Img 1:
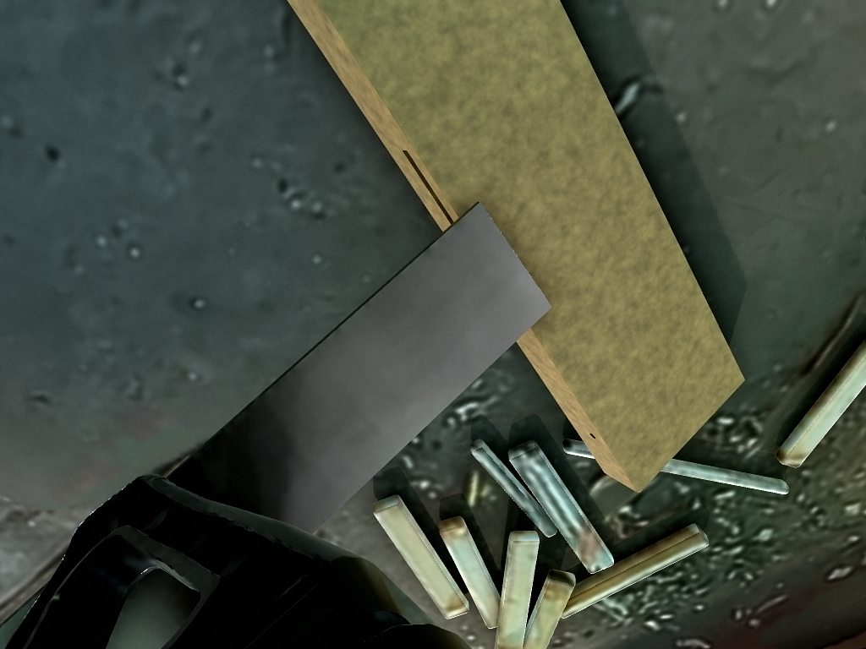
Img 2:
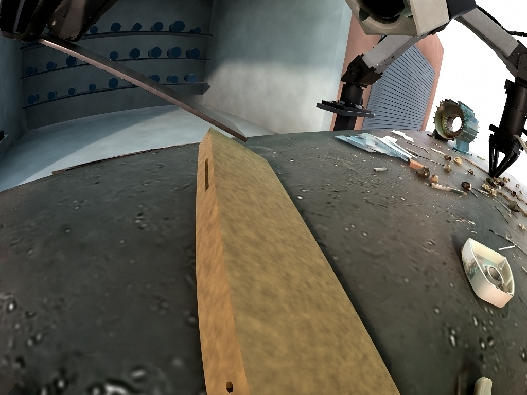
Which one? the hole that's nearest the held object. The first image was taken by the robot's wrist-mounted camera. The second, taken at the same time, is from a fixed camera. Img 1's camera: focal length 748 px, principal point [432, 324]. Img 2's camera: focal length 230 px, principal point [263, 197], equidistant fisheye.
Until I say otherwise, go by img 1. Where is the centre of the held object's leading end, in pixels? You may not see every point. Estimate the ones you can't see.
[516, 255]
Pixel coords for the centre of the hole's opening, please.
[439, 203]
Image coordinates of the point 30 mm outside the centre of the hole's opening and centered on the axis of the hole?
[316, 311]
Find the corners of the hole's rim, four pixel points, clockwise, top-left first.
[401, 150], [406, 150], [474, 253], [469, 252]
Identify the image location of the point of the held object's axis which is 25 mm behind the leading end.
[406, 356]
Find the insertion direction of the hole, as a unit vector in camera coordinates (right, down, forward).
[0.72, -0.66, 0.21]
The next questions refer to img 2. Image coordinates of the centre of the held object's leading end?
[238, 131]
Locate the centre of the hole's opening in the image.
[206, 172]
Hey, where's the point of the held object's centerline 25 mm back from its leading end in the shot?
[162, 90]
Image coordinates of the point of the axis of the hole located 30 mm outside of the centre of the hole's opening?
[129, 133]
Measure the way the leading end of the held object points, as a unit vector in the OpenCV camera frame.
[0.79, 0.38, 0.48]
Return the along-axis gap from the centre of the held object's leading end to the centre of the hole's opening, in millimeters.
0.8
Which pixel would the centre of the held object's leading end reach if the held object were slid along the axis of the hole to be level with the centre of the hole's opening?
[240, 132]
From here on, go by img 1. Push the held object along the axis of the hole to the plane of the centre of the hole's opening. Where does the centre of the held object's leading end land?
[519, 252]
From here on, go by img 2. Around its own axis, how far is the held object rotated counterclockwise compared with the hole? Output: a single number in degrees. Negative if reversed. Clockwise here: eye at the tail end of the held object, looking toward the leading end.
4
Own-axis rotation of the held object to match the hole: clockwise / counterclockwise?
Clockwise
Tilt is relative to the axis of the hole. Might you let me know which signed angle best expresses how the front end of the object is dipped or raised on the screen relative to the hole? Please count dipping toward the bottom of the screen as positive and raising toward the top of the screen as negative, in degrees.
-2°
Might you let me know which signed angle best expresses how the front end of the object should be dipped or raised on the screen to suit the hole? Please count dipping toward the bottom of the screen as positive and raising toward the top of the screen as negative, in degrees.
+2°
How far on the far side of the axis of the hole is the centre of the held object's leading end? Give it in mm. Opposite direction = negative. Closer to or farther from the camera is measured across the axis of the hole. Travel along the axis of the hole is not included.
-13.4
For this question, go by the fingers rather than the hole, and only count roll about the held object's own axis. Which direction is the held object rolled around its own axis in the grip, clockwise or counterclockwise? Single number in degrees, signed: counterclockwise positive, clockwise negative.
5
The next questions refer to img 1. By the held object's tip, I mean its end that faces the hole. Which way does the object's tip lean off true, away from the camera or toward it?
Toward
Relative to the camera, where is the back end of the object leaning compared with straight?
Away from the camera
